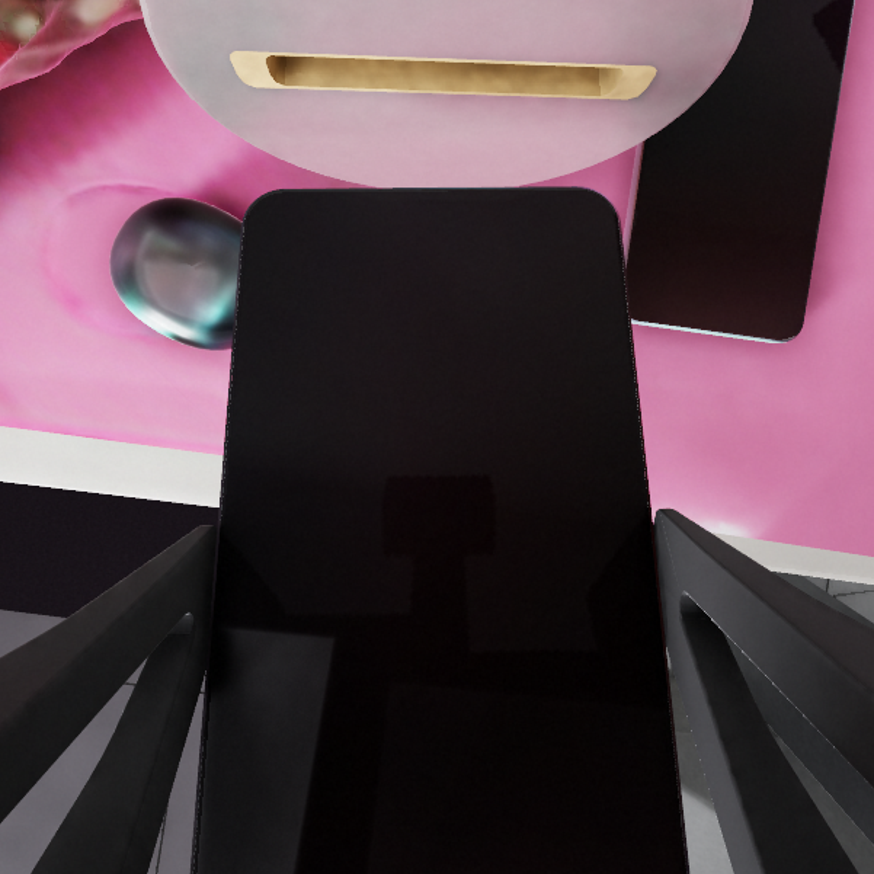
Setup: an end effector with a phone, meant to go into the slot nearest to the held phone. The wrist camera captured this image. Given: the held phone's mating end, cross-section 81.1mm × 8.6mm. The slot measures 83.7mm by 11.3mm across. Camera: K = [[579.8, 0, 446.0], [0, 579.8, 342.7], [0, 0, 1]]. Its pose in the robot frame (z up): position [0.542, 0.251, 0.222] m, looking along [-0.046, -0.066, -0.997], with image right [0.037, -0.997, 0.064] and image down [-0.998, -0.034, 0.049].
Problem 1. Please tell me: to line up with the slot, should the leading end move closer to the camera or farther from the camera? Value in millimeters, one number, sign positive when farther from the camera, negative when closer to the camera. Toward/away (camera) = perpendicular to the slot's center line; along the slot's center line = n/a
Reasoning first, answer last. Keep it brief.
Leading end at (433, 193), slot at (447, 77)
Gap along the axis ≈ 31.7 mm
Pushed straight in, it lands at (432, 63)
Its miss has a component of 13.4 px closer to the camera
Scale that way ≈ 2.71 px/mm
Offset = 13.4 / 2.71 = 4.9 mm
Answer: 4.9

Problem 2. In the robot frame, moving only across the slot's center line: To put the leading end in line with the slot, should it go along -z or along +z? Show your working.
Move right ≈ 3.3 mm, along [0.04, -1.00, 0.06]
Move farther from the camera ≈ 5.0 mm, along [-0.22, -0.06, -0.97]
z: 3.3 × 0.06 + 5.0 × -0.97 = -4.7 mm
Answer: -z

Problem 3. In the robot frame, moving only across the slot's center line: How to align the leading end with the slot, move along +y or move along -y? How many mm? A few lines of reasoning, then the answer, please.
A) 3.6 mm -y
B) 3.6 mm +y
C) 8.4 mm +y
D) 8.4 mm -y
Move right ≈ 3.3 mm, along [0.04, -1.00, 0.06]
Move farther from the camera ≈ 5.0 mm, along [-0.22, -0.06, -0.97]
y: 3.3 × -1.0 + 5.0 × -0.06 = -3.6 mm
Answer: A

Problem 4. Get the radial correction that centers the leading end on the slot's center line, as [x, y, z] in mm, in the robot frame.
[-0.9, -3.6, -4.6]

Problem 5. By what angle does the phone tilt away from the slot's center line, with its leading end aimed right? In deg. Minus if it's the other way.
0

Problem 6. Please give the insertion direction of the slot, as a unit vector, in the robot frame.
[0.98, 0.03, -0.22]

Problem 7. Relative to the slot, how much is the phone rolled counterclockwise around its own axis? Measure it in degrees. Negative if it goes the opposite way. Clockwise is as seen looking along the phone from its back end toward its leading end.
3

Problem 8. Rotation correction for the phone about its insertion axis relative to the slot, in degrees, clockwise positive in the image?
+3

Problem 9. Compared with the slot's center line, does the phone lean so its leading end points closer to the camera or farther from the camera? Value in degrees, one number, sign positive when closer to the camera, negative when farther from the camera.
-5

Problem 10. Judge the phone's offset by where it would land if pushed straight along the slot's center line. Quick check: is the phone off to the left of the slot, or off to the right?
It's off to the left.

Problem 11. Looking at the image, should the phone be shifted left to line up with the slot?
No

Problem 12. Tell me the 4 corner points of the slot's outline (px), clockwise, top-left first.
(262, 55), (627, 68), (610, 96), (274, 85)

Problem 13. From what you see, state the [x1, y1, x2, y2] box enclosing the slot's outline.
[262, 55, 627, 96]

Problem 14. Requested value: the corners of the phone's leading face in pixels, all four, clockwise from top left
(263, 184), (601, 182), (591, 201), (273, 202)

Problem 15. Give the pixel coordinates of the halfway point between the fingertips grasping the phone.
(437, 542)

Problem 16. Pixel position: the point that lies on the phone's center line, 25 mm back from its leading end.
(434, 300)

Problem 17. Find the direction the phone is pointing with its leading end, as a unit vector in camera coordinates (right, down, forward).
[-0.02, -0.97, 0.26]

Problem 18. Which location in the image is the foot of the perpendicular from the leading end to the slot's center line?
(448, 202)

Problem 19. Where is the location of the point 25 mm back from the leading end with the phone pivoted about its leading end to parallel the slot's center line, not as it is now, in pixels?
(433, 303)
